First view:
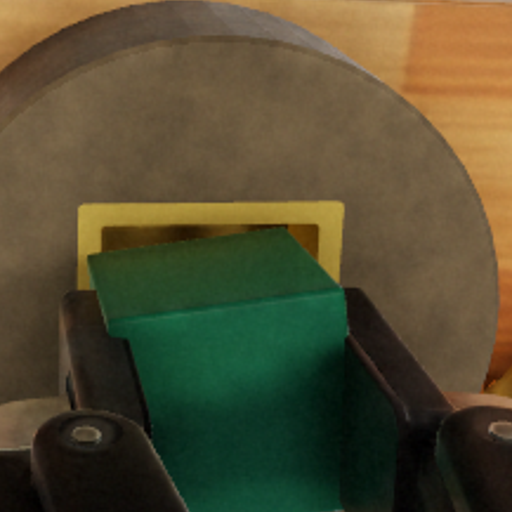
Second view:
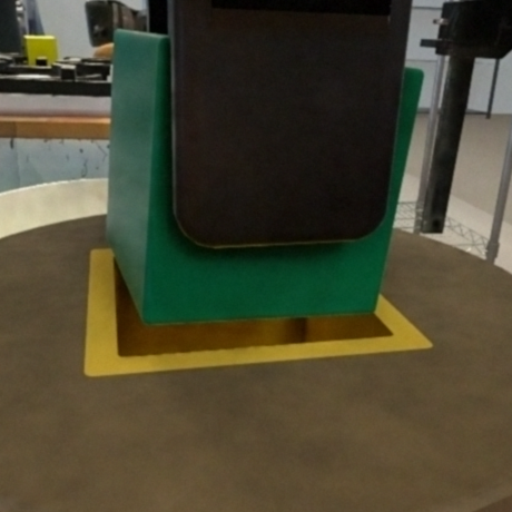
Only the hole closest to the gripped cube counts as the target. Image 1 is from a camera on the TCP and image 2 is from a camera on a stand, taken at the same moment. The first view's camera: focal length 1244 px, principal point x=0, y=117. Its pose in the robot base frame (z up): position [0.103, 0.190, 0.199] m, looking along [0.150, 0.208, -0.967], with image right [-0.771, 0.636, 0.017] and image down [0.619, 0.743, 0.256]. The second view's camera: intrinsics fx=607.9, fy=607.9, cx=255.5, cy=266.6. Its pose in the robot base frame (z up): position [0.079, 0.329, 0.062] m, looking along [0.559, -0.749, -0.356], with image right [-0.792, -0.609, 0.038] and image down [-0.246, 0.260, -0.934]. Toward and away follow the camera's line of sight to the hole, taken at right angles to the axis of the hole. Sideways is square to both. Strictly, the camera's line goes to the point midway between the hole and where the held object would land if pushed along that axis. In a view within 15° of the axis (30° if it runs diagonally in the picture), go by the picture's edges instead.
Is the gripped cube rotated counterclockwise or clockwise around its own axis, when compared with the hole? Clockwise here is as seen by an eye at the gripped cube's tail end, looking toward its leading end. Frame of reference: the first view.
Counterclockwise
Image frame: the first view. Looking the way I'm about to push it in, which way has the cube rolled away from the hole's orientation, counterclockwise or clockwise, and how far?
Counterclockwise, 7°.
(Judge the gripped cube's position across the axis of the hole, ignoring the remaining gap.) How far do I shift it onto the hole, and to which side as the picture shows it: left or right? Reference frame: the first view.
1.9 mm to the right
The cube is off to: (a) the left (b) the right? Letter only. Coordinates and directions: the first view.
a
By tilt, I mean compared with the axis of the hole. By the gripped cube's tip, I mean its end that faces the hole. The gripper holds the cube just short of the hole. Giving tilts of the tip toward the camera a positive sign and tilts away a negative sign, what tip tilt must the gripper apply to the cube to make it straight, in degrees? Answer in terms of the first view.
+4°
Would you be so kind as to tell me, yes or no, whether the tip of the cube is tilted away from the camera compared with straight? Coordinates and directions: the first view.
Yes
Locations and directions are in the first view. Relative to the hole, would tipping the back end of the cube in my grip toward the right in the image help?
No
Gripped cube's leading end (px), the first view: x=196, y=334
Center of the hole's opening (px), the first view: x=206, y=326
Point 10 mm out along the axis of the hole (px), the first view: x=219, y=355
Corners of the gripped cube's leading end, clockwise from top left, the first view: x=85, y=253, x=285, y=225, x=304, y=413, x=109, y=441
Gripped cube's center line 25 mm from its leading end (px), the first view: x=231, y=403
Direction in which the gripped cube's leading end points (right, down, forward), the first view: [-0.02, -0.18, 0.98]
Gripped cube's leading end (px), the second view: x=229, y=273
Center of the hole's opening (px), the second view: x=235, y=290
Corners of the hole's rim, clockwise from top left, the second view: x=113, y=255, x=311, y=247, x=396, y=336, x=117, y=357
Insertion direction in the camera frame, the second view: [-0.04, 0.93, 0.36]
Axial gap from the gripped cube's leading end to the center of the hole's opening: 1.7 mm
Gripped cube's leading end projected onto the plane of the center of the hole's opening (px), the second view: x=229, y=285
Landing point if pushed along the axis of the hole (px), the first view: x=194, y=329
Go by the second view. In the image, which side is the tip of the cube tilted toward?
Left
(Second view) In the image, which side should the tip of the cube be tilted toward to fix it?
Right
